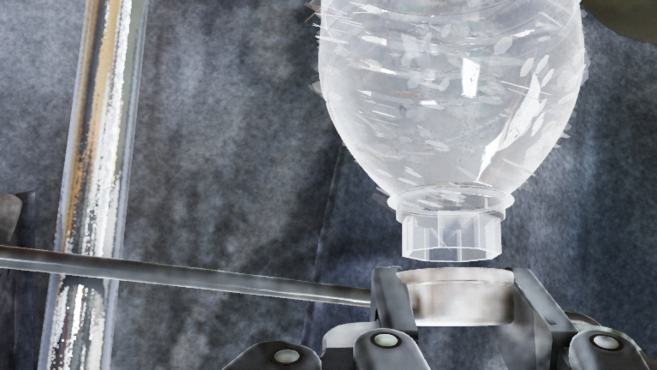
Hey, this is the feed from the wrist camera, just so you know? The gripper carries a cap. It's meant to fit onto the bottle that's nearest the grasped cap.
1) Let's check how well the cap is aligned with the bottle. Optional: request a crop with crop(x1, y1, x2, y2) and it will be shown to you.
crop(350, 160, 560, 370)
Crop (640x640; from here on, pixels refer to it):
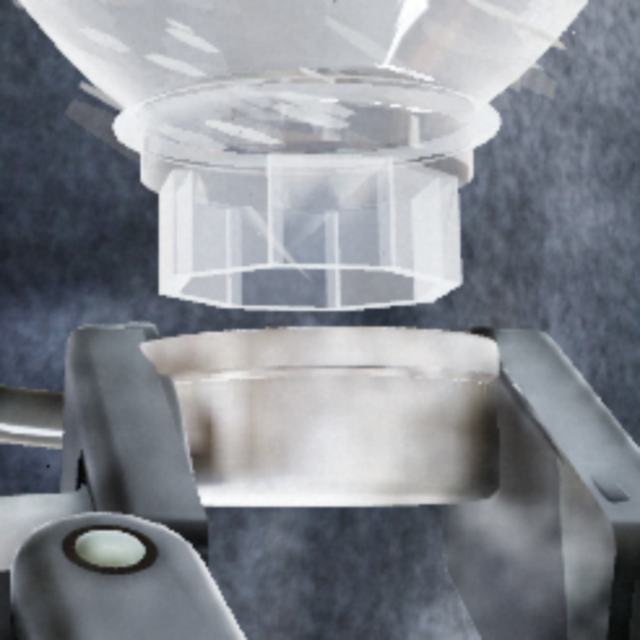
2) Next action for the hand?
Shift the cap 7.0 mm closer to the camera. Then push it straight on.
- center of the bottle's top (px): (306, 289)
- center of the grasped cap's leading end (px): (312, 347)
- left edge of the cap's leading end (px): (133, 350)
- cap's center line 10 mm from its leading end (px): (317, 475)
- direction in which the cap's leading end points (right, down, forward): [0.00, -0.97, 0.24]
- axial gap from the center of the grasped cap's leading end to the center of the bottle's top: 3.5 mm
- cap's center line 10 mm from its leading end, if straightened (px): (314, 475)
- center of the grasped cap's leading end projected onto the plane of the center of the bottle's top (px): (311, 303)
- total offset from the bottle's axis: 7.0 mm
